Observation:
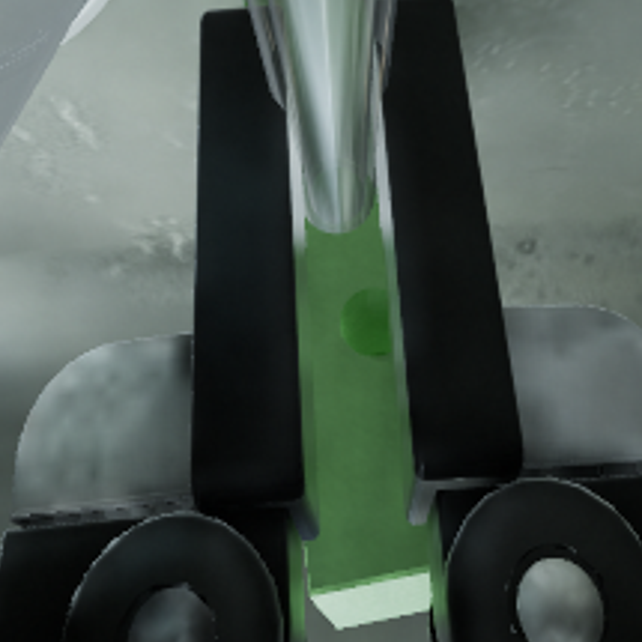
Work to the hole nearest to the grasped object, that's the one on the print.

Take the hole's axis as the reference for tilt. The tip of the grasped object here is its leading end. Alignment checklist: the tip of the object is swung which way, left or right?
left
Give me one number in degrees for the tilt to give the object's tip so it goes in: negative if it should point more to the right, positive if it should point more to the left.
-2°
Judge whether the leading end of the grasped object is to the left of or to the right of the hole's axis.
left
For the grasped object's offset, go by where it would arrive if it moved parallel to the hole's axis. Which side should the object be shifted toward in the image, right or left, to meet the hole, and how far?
Right, 2 mm
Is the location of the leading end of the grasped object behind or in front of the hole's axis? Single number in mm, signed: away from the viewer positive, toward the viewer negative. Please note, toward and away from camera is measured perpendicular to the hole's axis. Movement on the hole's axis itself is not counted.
+5
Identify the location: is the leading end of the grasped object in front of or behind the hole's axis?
behind
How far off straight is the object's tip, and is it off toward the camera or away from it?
15°, away from the camera
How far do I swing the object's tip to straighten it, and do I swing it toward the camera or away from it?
15°, toward the camera
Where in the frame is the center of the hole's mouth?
(373, 321)
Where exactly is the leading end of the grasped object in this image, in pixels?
(337, 195)
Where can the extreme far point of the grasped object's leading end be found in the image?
(331, 158)
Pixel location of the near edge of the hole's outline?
(380, 356)
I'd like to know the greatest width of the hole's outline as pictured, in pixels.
69
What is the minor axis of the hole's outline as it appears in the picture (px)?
67
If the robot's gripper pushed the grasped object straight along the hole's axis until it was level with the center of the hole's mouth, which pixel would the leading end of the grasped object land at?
(355, 291)
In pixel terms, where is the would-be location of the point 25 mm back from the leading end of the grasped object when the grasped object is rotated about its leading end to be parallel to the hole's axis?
(318, 94)
